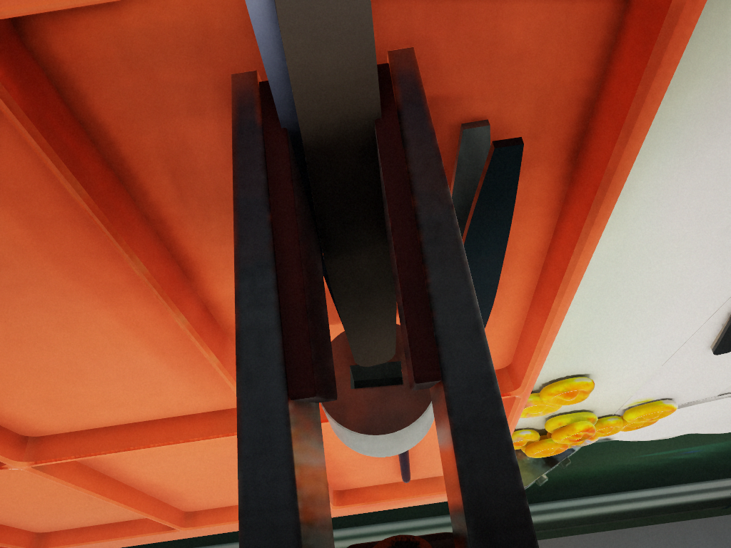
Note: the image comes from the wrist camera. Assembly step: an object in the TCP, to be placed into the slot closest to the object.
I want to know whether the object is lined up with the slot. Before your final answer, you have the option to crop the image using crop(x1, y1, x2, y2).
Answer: crop(300, 270, 440, 410)
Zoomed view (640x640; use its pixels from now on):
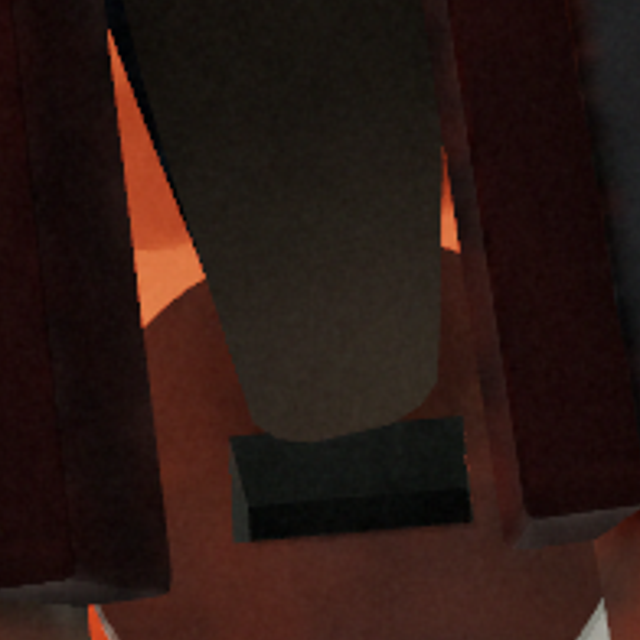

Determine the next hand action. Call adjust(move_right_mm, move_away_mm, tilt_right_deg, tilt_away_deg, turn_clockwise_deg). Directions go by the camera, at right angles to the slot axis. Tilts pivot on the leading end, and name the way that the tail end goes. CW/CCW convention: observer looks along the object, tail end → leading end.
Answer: adjust(-0.5, 0.1, 0, 0, 9)

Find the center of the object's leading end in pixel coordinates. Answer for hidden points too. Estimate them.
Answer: [344, 405]

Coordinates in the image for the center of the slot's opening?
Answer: [349, 478]

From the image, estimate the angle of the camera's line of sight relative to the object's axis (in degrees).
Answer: 24.9 deg

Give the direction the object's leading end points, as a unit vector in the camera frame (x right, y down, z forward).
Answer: [0.09, 0.55, 0.83]

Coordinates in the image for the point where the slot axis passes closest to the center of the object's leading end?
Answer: [335, 406]

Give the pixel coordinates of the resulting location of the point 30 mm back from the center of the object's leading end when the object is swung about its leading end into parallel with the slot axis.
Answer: [292, 116]
